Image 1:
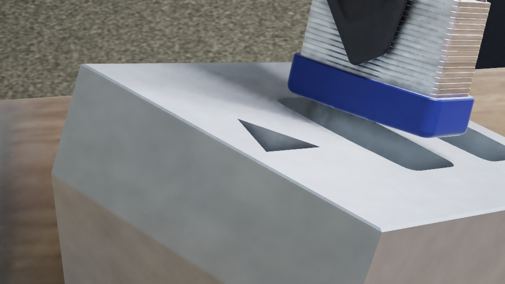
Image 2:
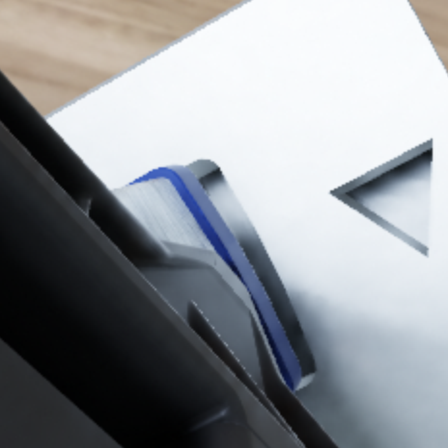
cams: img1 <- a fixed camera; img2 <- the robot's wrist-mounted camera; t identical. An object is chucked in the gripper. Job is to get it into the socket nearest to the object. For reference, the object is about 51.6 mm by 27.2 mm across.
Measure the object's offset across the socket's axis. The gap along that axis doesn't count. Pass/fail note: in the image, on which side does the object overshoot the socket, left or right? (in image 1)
Right
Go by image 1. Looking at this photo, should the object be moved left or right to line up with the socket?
It should be moved left.
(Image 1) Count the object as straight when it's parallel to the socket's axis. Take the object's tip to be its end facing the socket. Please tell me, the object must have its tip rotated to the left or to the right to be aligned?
To the left.
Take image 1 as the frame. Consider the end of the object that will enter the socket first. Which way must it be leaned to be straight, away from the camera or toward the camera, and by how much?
Away from the camera, 4°
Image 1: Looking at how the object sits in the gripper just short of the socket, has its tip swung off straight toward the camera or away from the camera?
Its tip has swung 4° toward the camera.
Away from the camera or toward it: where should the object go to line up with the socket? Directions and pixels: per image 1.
Toward it
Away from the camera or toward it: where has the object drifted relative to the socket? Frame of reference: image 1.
Away from it
